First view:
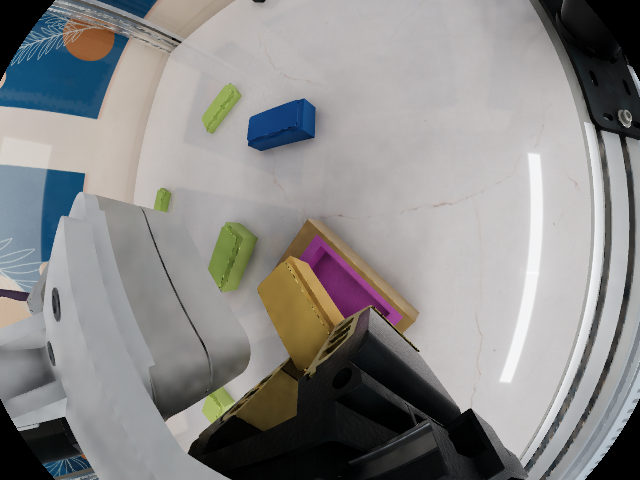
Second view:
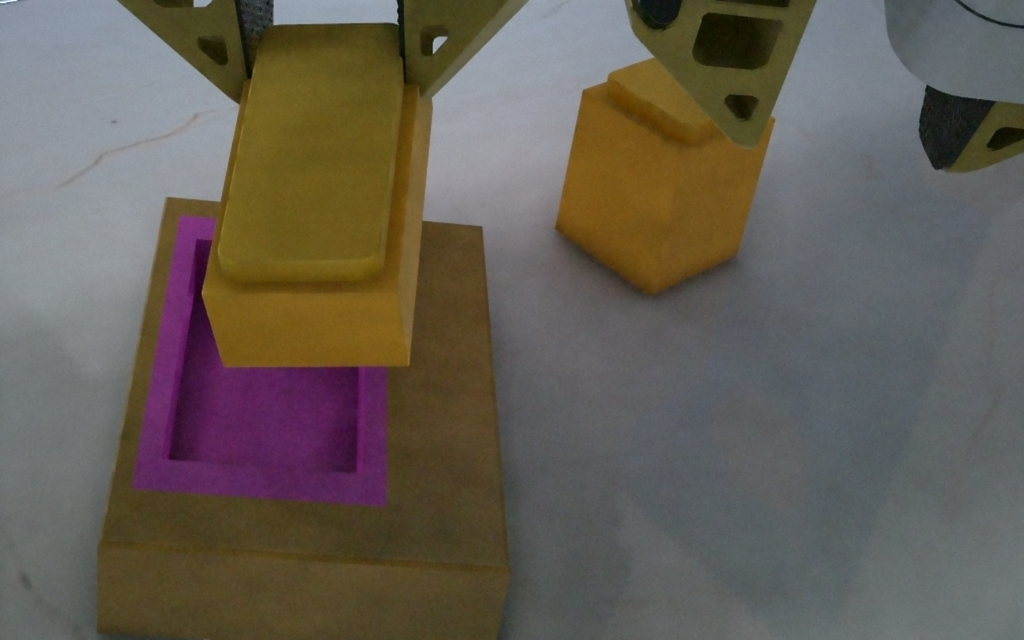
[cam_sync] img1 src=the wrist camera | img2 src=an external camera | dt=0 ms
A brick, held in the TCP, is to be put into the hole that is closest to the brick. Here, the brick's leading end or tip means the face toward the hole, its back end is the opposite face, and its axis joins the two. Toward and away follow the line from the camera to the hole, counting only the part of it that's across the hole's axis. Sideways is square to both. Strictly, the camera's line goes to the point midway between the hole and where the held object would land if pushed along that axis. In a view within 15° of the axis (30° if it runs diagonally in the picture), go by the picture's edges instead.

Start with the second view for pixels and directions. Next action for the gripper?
Tilt the brick's back end 12.0 degrees to the right and 13.1 degrees further from the camera, pivoting on its leading end. Twist it 4.7 degrees anticlockwise, as seen from its back end. Move the brick 9.2 mm to the left and 2.8 mm nearer to the camera. Then slide it straight in.
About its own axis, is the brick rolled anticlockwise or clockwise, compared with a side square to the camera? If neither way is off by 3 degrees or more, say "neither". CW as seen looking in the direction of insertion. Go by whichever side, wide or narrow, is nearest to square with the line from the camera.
Clockwise
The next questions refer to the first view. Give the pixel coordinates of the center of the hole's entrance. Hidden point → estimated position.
(338, 296)
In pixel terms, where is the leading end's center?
(314, 317)
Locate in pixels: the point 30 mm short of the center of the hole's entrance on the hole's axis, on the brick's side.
(316, 305)
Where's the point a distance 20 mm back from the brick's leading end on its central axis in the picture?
(294, 314)
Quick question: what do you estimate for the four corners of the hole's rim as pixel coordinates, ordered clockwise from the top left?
(320, 245), (390, 313), (356, 345), (295, 280)
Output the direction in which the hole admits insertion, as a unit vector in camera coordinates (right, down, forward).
[0.50, 0.01, 0.87]
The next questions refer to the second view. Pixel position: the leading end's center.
(334, 229)
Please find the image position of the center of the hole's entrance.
(273, 347)
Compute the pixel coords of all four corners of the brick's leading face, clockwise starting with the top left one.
(270, 109), (433, 107), (409, 366), (223, 367)
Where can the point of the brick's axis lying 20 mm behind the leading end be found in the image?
(319, 150)
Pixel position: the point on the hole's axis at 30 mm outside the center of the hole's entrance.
(284, 215)
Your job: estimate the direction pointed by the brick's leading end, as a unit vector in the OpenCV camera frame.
[0.05, 0.64, 0.77]
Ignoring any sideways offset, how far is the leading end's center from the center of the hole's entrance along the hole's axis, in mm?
26.3 mm
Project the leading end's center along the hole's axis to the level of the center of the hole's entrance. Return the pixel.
(322, 342)
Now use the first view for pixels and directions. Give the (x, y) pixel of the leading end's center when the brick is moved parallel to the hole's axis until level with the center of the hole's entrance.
(333, 307)
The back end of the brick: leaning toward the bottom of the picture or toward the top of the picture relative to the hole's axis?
Up
